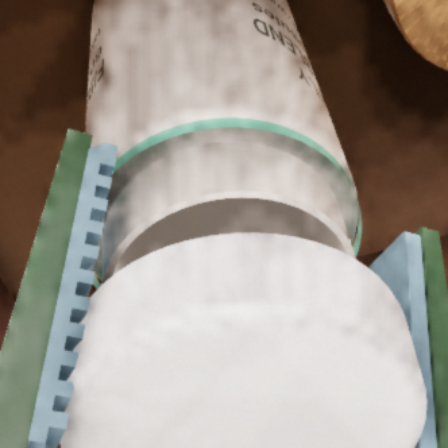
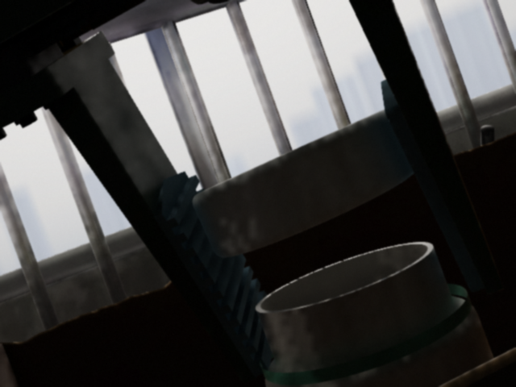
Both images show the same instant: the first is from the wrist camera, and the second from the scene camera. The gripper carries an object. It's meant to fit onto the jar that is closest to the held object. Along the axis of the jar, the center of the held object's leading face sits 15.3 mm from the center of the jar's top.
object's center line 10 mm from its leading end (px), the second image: [299, 174]
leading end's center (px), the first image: [242, 355]
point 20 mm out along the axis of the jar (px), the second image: [312, 194]
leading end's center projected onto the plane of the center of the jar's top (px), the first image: [231, 285]
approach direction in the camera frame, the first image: [-0.17, -0.68, 0.72]
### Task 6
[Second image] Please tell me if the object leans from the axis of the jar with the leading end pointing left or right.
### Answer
right
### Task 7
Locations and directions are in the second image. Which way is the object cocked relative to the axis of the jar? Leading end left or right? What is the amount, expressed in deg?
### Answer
4° right
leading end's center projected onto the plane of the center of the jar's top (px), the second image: [339, 275]
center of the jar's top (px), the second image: [342, 275]
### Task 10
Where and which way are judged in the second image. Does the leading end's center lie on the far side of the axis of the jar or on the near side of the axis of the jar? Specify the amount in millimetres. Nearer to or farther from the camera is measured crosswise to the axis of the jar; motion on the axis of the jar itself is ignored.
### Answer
1.8 mm to the far side
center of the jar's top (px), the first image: [233, 293]
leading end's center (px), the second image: [317, 213]
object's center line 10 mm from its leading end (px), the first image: [245, 408]
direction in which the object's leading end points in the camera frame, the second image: [0.41, 0.91, 0.03]
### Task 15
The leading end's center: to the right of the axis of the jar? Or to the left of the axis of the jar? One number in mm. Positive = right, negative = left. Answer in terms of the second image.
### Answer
-0.6
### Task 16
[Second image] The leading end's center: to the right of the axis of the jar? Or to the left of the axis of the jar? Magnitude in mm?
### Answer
0.6 mm left
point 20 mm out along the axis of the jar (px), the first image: [247, 387]
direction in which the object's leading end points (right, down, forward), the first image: [-0.11, -0.68, 0.73]
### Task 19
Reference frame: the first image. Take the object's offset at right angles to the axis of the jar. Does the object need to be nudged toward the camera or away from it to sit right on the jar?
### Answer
Away from it
